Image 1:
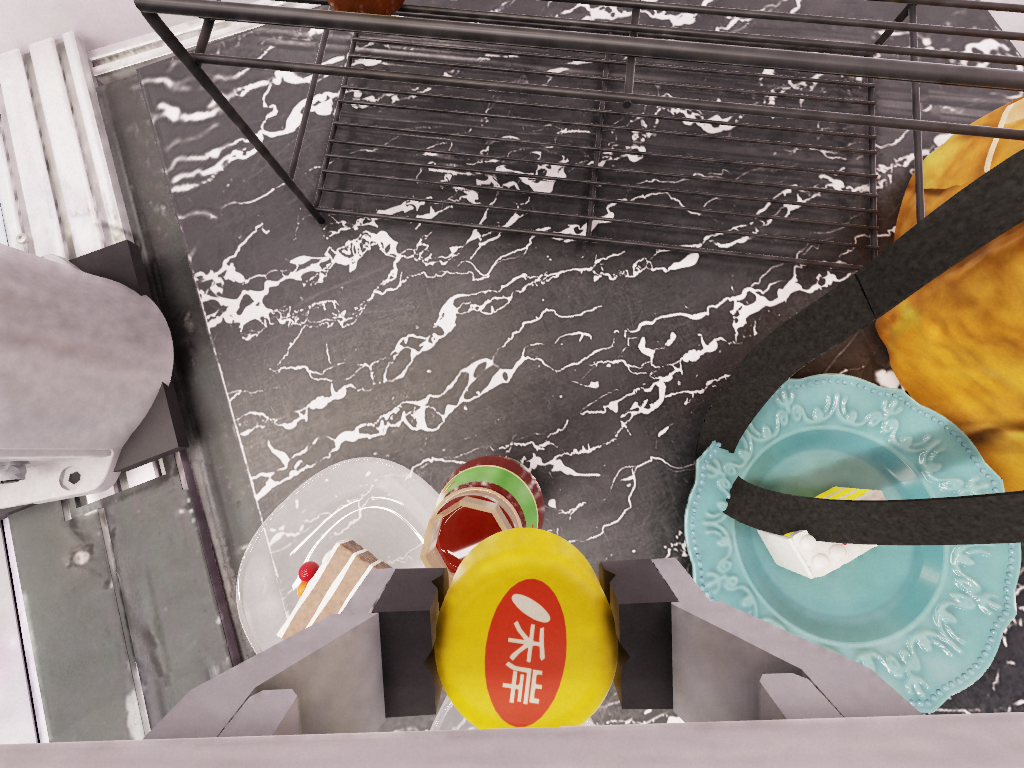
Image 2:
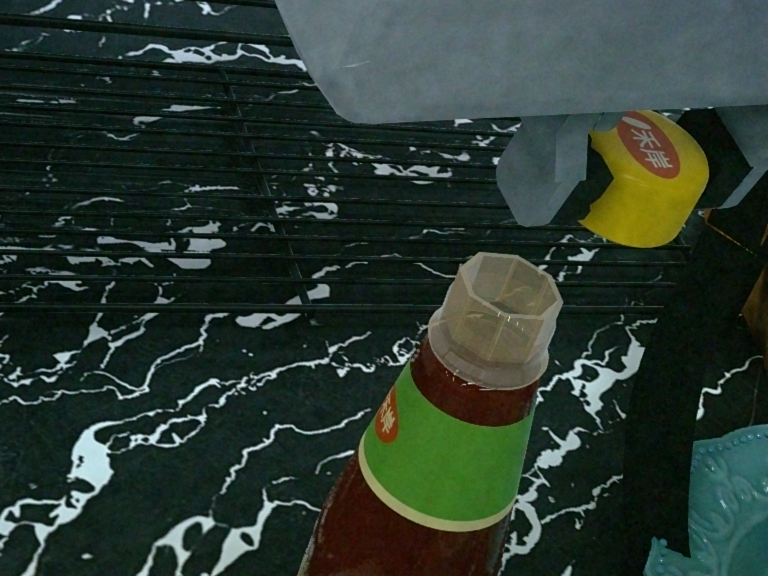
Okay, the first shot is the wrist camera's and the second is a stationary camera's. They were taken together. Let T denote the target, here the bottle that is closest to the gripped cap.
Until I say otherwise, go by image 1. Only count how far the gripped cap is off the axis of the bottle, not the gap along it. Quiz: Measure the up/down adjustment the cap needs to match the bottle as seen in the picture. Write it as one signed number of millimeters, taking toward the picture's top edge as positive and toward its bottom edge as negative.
+5.3 mm

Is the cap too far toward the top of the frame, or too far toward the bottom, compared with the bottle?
Too far toward the bottom

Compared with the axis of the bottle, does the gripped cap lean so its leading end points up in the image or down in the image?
up

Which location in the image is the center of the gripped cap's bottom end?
[525, 605]

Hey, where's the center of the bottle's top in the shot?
[467, 549]

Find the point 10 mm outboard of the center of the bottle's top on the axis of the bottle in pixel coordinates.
[462, 557]

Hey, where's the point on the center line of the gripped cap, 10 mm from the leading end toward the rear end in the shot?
[525, 630]

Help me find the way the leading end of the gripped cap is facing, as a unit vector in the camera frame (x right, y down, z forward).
[0.02, 0.08, 1.00]

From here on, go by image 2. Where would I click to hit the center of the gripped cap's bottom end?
[616, 200]

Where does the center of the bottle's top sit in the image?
[511, 285]

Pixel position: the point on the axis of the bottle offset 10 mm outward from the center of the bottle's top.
[524, 252]

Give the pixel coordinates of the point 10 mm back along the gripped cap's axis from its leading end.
[634, 167]

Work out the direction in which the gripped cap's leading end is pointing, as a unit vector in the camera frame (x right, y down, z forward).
[-0.29, 0.69, 0.66]

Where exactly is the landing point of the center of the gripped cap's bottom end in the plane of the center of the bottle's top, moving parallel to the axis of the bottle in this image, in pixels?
[575, 294]

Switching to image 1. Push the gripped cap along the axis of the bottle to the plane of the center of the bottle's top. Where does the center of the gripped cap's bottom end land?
[524, 570]

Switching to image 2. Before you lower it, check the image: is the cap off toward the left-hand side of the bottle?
No
